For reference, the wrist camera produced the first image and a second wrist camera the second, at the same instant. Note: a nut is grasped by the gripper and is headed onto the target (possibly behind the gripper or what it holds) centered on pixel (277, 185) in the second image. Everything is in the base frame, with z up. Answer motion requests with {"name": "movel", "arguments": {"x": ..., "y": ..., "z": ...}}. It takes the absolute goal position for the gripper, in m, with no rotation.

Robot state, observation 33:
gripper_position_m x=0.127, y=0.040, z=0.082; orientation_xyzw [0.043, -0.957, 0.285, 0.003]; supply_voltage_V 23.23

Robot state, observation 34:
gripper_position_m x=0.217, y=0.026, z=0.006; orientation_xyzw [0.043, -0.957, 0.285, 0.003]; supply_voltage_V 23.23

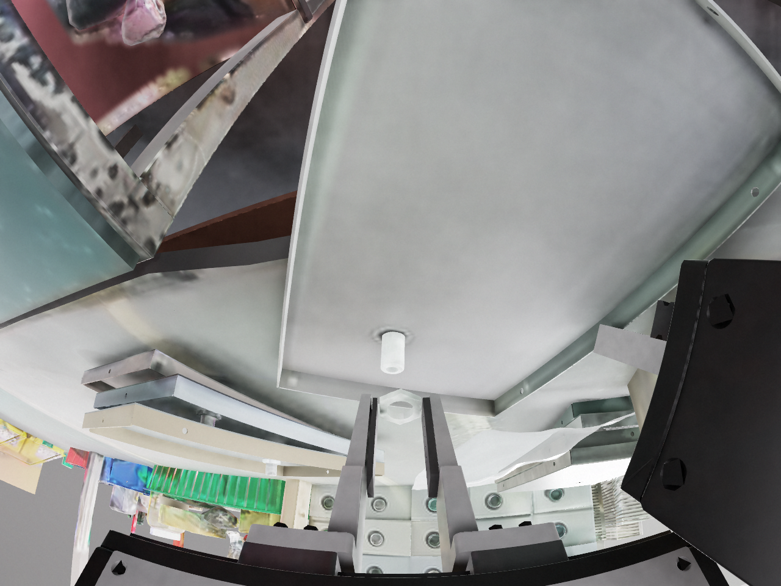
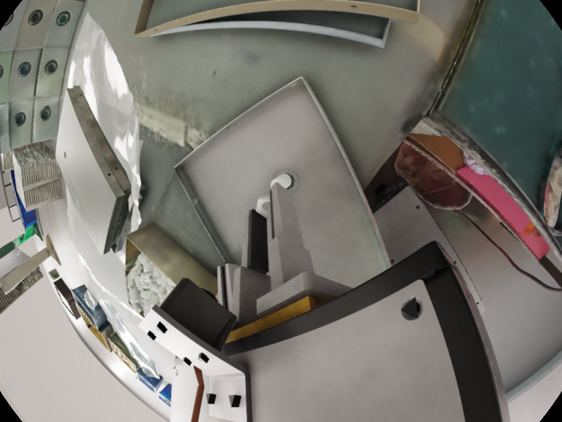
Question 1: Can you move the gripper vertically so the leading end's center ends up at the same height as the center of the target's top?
{"name": "movel", "arguments": {"x": 0.217, "y": 0.026, "z": -0.014}}
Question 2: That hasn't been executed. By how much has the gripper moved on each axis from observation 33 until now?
x=0.090, y=-0.014, z=-0.076
